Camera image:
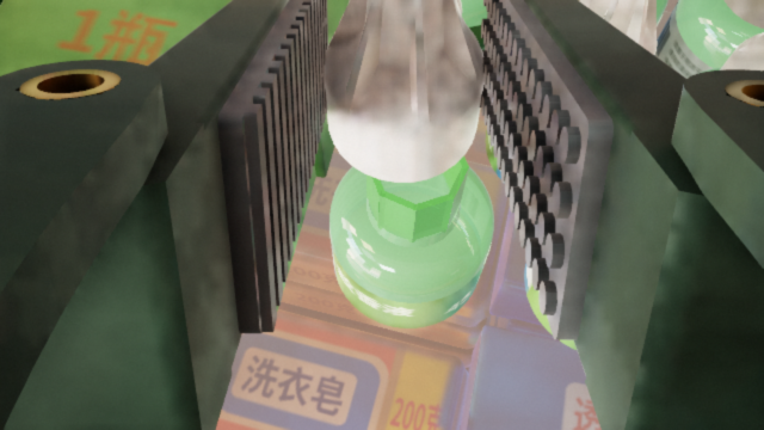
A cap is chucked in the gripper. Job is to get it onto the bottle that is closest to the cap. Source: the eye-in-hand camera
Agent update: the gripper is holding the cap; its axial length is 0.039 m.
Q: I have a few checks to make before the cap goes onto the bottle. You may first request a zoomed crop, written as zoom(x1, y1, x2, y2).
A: zoom(230, 0, 600, 370)
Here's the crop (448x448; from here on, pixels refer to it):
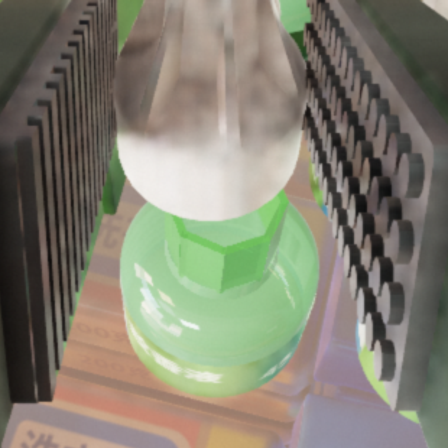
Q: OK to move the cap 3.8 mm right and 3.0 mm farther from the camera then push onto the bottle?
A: Yes. It's already straight, so go ahead.
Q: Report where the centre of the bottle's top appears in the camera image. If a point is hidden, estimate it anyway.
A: (226, 199)
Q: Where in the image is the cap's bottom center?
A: (208, 141)
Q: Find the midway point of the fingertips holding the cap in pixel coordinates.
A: (210, 51)
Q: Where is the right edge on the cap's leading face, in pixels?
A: (298, 148)
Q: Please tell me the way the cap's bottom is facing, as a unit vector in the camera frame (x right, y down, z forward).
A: [0.01, 0.41, 0.91]
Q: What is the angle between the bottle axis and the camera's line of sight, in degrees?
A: 30°
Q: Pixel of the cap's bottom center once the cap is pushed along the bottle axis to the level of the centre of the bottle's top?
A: (203, 212)
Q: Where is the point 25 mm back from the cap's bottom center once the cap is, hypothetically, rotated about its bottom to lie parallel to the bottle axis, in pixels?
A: (215, 28)
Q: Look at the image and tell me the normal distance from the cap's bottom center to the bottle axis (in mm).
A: 4.9 mm
